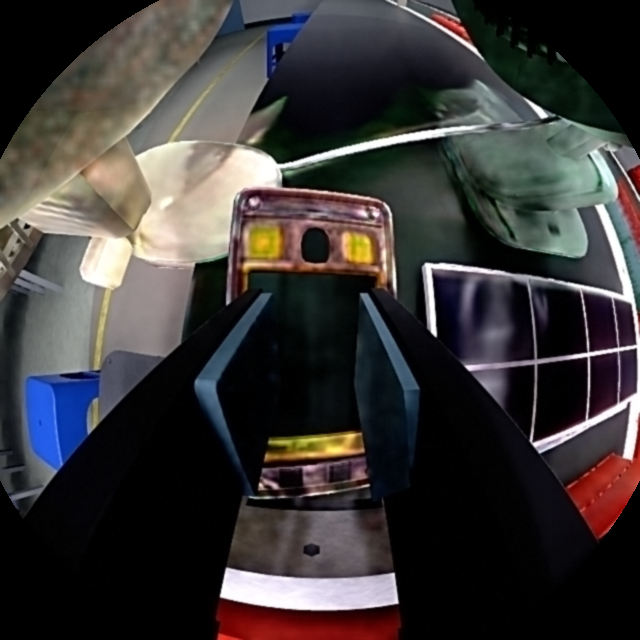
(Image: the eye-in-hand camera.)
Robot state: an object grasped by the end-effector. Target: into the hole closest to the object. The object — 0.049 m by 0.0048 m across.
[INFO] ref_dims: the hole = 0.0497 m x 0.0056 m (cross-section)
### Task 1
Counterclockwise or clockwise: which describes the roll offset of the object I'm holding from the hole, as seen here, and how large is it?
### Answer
Counterclockwise, 13.1°.
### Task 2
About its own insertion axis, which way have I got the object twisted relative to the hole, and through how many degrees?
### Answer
Counterclockwise, through 13.1 degrees.
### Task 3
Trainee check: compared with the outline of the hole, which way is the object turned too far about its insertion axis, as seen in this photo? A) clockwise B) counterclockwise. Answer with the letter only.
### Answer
B
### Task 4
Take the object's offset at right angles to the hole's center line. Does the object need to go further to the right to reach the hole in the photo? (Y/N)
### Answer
N
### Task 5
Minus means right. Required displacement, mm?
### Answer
1 mm
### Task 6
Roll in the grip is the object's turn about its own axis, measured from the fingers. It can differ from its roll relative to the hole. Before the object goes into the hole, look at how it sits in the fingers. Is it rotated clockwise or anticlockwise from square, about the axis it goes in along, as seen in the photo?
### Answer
It's rotated anticlockwise from square.
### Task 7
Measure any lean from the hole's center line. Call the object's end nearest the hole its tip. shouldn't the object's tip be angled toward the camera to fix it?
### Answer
no
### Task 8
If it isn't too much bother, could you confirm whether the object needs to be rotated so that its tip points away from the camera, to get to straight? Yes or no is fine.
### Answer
Yes
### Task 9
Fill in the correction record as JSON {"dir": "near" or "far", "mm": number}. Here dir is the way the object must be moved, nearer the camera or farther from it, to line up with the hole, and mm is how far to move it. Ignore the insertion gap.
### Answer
{"dir": "far", "mm": 2}
